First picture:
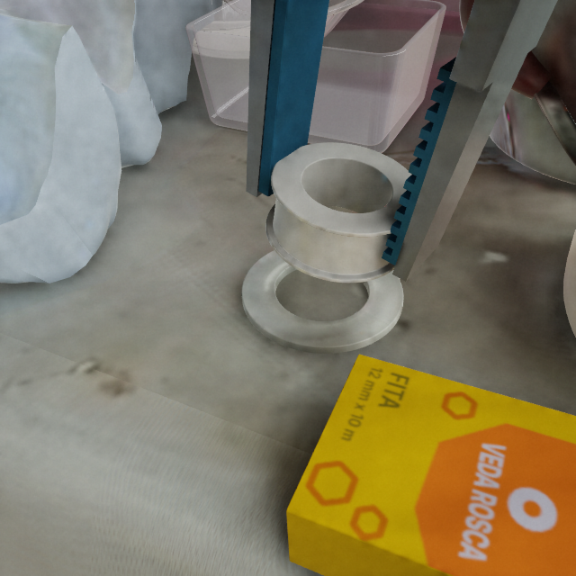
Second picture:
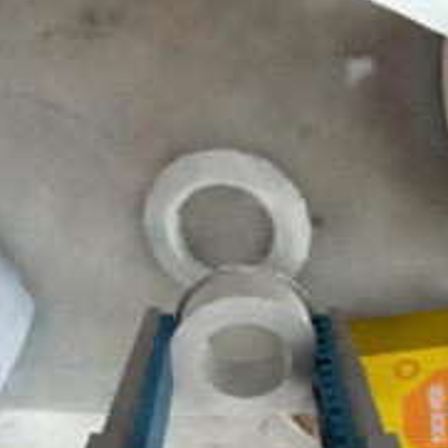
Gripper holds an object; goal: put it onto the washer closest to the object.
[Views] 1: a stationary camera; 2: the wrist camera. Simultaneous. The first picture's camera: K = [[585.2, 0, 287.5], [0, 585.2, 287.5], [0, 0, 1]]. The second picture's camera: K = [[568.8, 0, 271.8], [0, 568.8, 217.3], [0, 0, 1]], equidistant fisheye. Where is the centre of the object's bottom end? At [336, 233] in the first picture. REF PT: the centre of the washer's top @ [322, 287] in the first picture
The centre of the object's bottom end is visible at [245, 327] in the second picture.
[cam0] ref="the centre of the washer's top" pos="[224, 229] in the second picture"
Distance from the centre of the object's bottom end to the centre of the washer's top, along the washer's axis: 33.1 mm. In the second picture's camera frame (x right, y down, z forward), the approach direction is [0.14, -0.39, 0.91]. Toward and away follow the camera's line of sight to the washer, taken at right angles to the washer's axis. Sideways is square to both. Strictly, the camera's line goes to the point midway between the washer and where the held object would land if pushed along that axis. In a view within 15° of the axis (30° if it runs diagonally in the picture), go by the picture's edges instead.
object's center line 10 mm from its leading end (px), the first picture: [343, 202]
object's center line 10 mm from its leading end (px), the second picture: [244, 349]
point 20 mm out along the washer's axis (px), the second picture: [208, 259]
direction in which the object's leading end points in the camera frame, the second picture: [-0.03, -0.38, 0.92]
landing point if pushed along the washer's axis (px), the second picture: [264, 267]
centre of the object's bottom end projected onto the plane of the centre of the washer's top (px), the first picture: [334, 325]
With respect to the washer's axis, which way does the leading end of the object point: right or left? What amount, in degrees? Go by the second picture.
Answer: 9 degrees left
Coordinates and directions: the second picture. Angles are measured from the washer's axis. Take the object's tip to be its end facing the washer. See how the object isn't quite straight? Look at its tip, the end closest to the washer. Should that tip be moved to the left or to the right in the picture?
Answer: Right
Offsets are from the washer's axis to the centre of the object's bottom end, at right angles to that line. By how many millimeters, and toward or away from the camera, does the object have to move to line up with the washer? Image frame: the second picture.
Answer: 7 mm toward the camera.
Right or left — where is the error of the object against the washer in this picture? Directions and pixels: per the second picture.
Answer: Right
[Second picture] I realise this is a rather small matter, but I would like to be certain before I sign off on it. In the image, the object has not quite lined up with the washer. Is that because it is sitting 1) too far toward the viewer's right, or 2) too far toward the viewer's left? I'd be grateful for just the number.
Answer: 1
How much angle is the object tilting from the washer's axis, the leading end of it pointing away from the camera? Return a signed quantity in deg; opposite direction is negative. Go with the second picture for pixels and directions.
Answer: 4
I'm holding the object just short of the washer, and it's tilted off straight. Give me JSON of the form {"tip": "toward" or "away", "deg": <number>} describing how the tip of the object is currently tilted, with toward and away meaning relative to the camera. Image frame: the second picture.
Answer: {"tip": "away", "deg": 4}
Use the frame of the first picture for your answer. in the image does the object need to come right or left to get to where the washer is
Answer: left
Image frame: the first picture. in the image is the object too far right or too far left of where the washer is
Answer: too far right
